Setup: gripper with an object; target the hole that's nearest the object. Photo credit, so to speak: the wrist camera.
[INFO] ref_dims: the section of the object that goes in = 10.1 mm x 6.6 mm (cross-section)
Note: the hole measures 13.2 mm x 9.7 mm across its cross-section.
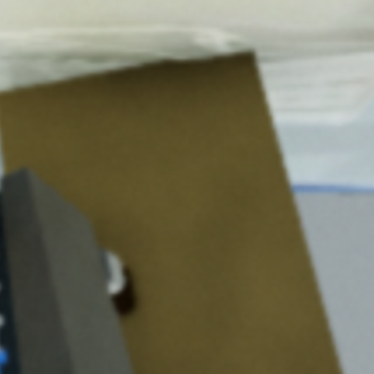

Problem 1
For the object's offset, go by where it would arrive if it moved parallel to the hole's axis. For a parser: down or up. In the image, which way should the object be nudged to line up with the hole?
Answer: down
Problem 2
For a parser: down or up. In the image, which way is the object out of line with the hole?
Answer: up
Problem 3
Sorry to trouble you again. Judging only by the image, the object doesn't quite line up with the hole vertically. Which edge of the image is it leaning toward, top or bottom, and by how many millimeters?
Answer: Top, 2 mm
